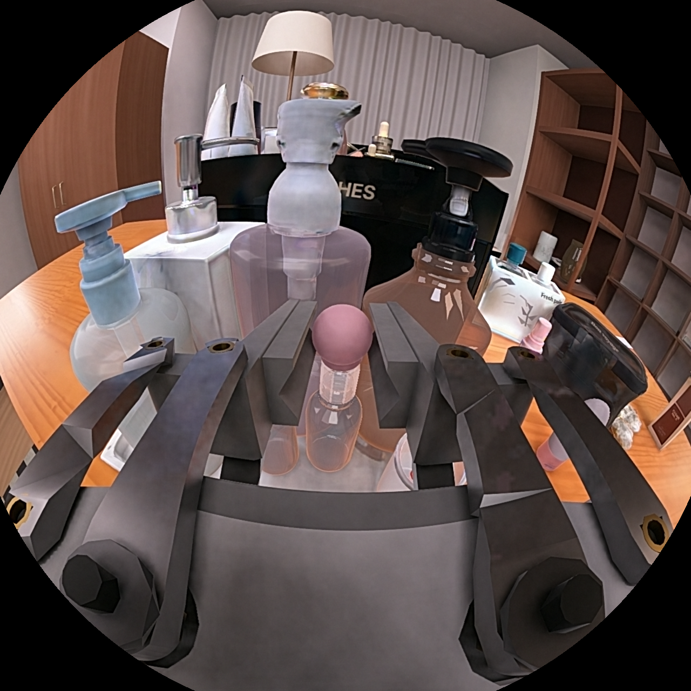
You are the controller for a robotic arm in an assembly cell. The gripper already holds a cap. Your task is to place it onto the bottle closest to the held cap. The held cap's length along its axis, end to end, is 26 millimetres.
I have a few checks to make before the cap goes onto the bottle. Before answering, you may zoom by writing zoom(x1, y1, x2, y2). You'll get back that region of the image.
zoom(260, 290, 390, 420)
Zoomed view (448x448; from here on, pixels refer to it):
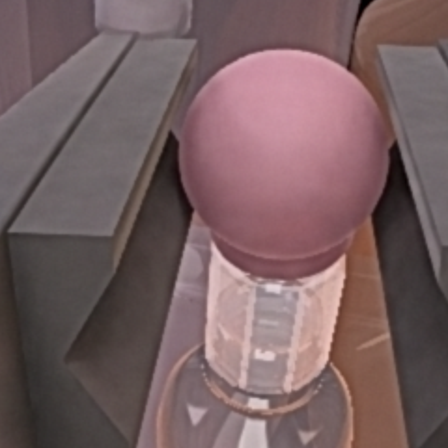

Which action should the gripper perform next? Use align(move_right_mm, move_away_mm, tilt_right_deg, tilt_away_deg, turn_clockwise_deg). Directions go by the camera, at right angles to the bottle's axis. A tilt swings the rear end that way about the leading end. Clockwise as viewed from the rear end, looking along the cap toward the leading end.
align(0.1, -2.3, 4, 10, 0)

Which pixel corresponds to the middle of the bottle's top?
(279, 244)

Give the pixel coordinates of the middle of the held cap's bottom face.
(282, 222)

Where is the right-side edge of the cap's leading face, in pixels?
(355, 228)

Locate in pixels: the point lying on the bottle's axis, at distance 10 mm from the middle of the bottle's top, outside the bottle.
(287, 186)

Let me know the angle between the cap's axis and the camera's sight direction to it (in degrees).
39.1

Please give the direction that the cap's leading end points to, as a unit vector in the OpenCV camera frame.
[-0.03, 0.66, 0.75]

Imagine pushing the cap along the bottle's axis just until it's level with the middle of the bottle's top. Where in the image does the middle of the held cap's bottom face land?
(280, 233)

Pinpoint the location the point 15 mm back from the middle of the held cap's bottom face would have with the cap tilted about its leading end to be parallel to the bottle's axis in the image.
(294, 130)
